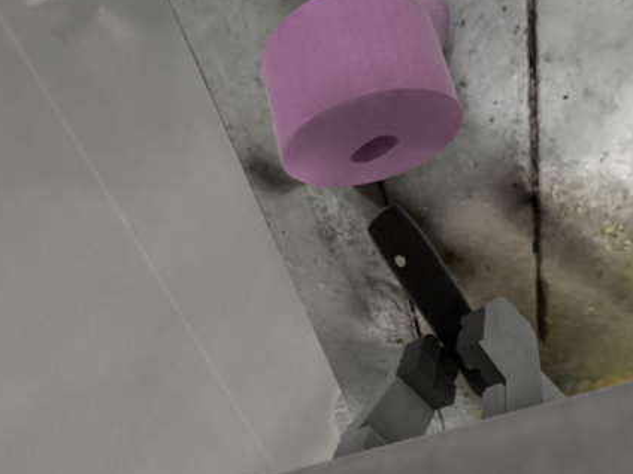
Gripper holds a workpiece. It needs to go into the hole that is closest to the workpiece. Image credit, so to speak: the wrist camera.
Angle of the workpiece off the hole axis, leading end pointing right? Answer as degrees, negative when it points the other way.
-17
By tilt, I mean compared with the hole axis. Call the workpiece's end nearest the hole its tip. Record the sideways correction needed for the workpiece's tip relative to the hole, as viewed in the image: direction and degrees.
Right, 17°
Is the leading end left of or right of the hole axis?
left
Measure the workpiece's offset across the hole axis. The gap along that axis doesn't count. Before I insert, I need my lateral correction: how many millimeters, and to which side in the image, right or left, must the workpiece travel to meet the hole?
3.9 mm, right
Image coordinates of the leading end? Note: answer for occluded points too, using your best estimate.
(380, 212)
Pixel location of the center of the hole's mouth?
(373, 149)
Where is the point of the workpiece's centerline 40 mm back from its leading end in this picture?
(440, 305)
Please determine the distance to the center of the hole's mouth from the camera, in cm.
13.4 cm
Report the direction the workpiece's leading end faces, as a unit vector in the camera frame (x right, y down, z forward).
[-0.53, -0.83, 0.19]
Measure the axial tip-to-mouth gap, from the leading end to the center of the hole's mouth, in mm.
25.1 mm
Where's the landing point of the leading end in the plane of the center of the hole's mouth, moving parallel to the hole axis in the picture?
(364, 152)
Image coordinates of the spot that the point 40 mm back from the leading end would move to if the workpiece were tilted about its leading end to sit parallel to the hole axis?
(409, 319)
